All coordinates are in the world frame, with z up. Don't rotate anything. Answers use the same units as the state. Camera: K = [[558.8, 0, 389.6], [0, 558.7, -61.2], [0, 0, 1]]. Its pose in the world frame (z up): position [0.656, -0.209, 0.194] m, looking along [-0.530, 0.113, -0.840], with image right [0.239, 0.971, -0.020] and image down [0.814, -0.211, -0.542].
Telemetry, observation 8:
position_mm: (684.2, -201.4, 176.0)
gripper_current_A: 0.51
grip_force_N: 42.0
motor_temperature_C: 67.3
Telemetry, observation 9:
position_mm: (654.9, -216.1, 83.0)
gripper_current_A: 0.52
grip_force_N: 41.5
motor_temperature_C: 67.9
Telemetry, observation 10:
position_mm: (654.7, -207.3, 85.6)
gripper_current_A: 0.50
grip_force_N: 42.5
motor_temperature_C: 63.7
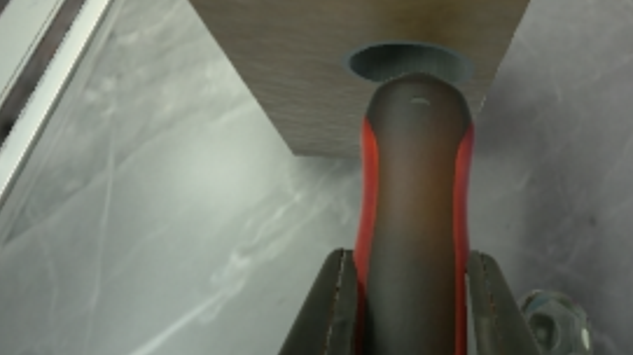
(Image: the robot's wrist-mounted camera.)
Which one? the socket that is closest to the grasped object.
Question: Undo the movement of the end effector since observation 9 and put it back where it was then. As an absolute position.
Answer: (654.9, -216.1, 83.0)

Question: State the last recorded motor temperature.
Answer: 63.7 C
